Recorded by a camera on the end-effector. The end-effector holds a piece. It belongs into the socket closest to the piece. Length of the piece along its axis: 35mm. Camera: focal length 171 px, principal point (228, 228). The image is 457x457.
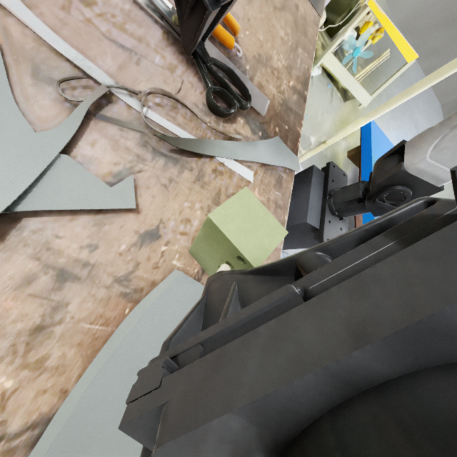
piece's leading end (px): (226, 266)
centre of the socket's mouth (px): (230, 265)
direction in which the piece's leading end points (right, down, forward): [0.43, -0.51, 0.75]
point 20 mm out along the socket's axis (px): (212, 283)
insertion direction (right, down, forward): [0.67, -0.58, 0.47]
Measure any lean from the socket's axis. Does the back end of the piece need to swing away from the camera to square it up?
Yes
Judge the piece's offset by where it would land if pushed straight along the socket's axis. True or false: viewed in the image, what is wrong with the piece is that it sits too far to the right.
False
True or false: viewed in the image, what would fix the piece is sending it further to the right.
True
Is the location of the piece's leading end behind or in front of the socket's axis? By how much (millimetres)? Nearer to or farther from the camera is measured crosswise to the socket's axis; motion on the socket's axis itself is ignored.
Can't tell exactly from this view: somewhere between 0 mm and 10 mm behind. A closer look or another angle would help.
